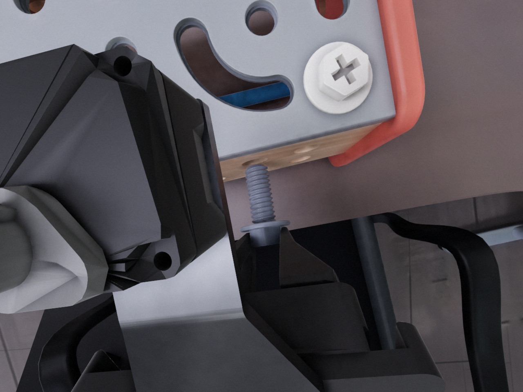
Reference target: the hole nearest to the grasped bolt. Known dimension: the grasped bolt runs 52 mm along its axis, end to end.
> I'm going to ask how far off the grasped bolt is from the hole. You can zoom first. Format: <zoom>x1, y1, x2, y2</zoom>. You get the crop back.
<zoom>200, 140, 320, 260</zoom>
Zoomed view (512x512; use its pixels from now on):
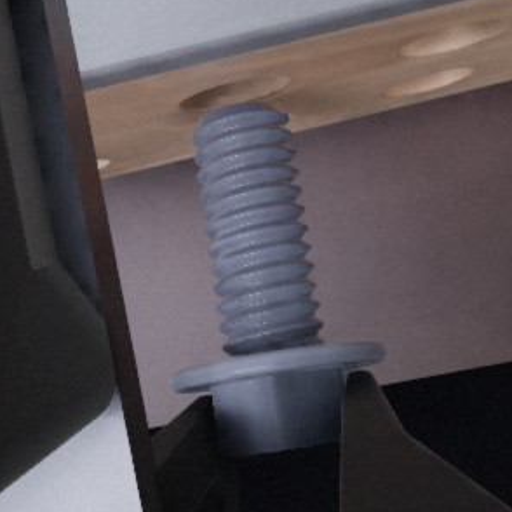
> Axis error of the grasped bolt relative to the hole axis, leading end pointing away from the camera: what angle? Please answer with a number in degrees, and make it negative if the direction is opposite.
7
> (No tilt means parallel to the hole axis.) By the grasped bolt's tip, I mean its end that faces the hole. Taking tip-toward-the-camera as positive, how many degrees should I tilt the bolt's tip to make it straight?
7 degrees
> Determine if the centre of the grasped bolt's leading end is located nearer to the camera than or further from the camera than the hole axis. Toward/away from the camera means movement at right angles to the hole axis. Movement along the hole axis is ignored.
Further
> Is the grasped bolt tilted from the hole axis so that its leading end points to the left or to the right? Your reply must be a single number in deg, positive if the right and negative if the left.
5
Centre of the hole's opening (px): (234, 93)
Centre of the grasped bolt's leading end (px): (241, 114)
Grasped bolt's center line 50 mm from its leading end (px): (290, 433)
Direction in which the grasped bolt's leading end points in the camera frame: [-0.15, -0.97, 0.17]
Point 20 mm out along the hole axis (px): (264, 219)
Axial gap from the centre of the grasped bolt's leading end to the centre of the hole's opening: 3 mm
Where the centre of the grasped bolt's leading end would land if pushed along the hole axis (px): (237, 97)
